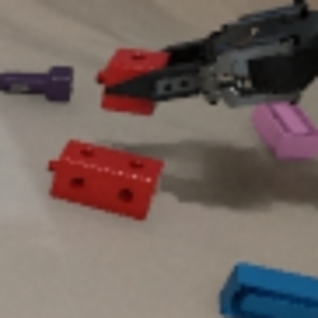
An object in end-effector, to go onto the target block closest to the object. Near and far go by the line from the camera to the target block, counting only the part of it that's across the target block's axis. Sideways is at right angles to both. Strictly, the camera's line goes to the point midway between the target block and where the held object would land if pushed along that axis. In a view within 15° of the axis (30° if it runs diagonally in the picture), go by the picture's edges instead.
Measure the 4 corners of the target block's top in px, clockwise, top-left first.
(70, 137), (165, 160), (155, 180), (58, 155)

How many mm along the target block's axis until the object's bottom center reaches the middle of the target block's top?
Hard to tell at this size: about 15 to 100 mm. A closer look would help.

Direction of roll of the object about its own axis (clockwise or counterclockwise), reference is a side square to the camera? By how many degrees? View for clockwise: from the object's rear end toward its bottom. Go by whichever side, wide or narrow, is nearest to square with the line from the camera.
Unclear from this view: probably between 31° clockwise and 1° counterclockwise. A closer look or another angle would help.

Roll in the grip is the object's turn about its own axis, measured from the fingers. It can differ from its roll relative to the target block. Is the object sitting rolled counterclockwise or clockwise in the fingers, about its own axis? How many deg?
Hard to tell from this view: somewhere between 19° clockwise and 13° counterclockwise. I'd look again from closer, or from another side.

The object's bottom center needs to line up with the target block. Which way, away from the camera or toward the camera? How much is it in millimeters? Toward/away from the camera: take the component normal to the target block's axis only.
Can't tell exactly from this view: probably between 16.0 mm toward and 8.0 mm away. I'd look again from closer, or from another side.

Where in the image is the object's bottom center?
(131, 104)

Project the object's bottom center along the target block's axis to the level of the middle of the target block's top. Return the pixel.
(115, 159)

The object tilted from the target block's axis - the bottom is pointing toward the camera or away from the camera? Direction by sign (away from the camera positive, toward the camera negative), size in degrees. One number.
0

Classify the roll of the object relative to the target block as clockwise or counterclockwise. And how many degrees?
Can't tell exactly from this view: probably between 19° clockwise and 12° counterclockwise. I'd look again from closer, or from another side.

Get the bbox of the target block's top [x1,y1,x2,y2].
[58, 137, 165, 180]

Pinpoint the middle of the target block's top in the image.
(111, 158)
